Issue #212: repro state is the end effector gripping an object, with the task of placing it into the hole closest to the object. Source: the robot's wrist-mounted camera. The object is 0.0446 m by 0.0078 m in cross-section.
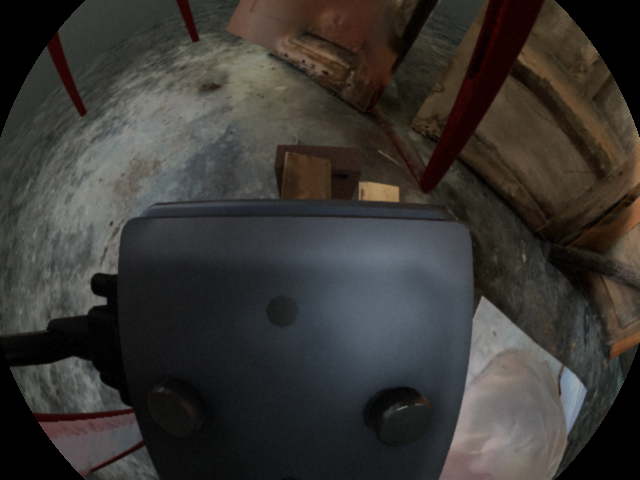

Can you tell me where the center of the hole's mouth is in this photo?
(326, 175)
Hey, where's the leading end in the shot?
(308, 157)
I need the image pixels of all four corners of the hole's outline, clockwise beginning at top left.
(305, 172), (348, 174), (346, 179), (305, 177)
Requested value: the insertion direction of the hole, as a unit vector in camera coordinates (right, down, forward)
[0.01, -0.94, 0.35]
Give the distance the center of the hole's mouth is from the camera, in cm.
25.1 cm
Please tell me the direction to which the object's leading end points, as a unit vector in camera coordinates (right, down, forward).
[0.01, -0.95, 0.31]
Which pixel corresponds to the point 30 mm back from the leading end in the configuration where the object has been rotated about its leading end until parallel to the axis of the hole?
(307, 182)
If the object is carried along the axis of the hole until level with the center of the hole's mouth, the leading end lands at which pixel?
(308, 156)
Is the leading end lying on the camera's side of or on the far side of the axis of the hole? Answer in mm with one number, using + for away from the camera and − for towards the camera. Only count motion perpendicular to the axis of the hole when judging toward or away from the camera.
-31.7
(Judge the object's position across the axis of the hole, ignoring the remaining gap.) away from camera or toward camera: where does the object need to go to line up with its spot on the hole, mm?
away from camera, 31.7 mm
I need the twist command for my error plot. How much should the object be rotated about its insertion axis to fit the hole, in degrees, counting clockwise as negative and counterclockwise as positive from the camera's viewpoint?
12°
